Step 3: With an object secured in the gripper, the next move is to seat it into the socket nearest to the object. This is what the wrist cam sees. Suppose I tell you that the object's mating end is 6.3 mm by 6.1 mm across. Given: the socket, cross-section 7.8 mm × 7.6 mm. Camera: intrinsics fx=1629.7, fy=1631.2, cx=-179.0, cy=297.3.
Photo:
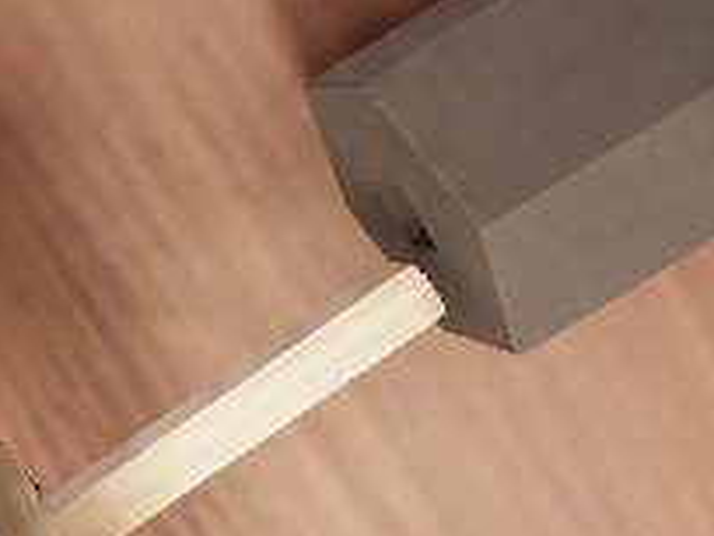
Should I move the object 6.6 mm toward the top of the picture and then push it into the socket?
No. Tilt the object's back end 3° toward the top of the picture and 6° to the far side, pivoting on its leading end. Then make that move, and push it straight in.
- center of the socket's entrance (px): [405, 216]
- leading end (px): [420, 284]
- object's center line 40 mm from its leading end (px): [100, 508]
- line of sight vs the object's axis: 69°
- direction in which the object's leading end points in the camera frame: [0.83, -0.56, 0.08]
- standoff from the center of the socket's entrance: 2.8 mm
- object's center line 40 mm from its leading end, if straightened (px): [83, 489]
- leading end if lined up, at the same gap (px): [381, 230]
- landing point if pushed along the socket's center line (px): [443, 269]
